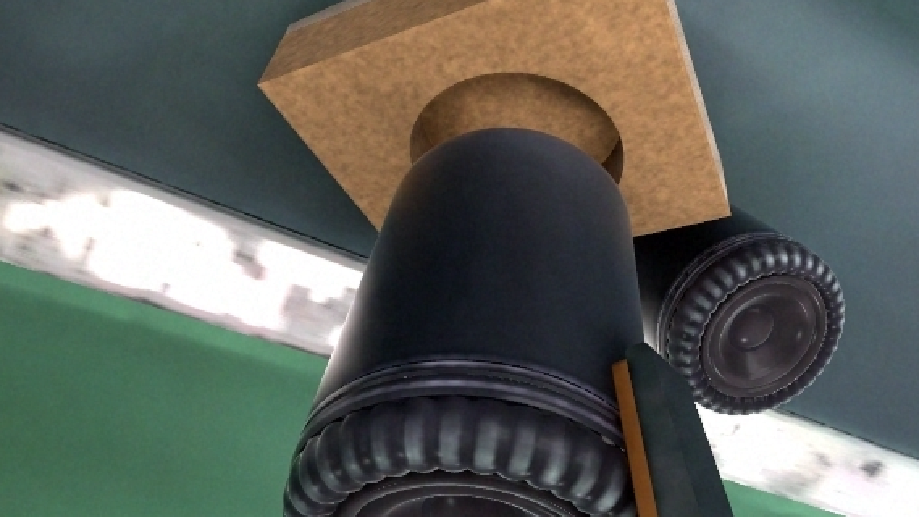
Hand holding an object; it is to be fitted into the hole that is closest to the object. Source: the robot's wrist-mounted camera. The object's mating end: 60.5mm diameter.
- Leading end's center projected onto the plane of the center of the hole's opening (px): x=519, y=150
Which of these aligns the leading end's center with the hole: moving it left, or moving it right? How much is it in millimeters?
0.5 mm left
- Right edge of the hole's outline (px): x=622, y=173
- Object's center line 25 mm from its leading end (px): x=502, y=290
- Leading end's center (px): x=510, y=224
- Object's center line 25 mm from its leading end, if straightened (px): x=502, y=304
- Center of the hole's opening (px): x=515, y=161
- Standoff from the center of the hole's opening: 28.7 mm
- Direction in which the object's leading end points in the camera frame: [0.08, -0.60, 0.80]
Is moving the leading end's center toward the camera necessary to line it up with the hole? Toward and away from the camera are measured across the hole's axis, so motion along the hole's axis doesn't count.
No
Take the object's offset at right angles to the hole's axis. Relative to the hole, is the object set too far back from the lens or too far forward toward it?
Too far forward toward the lens, 4.5 mm.
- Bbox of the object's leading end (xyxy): [398, 124, 625, 307]
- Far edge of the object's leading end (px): x=501, y=306
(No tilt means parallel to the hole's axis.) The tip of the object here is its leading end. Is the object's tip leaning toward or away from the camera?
It's leaning away from the camera.
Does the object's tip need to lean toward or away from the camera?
It needs to lean toward the camera.
